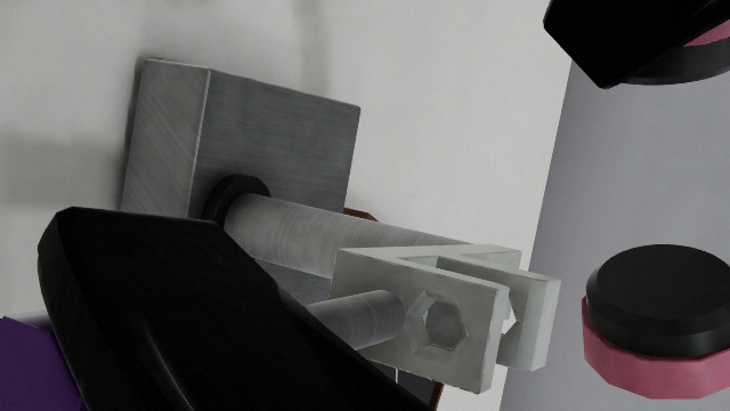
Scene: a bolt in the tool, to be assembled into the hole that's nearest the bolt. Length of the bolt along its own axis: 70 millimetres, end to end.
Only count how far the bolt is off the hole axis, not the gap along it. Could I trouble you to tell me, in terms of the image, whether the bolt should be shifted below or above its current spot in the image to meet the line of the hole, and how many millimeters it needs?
Below, 4 mm
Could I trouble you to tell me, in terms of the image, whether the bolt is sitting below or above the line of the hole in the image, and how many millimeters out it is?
Above, 4 mm
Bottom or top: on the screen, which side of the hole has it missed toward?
top
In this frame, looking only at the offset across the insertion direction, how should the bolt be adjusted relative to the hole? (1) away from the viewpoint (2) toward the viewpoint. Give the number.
2
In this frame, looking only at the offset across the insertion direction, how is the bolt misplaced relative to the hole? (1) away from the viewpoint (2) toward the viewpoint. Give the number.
1
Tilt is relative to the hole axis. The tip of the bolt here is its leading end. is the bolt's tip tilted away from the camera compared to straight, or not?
no
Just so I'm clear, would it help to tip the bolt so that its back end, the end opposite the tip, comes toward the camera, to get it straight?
Yes
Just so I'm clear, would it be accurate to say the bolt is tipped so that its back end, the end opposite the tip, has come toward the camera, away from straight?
No
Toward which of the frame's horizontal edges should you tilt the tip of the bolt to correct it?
Toward the bottom edge
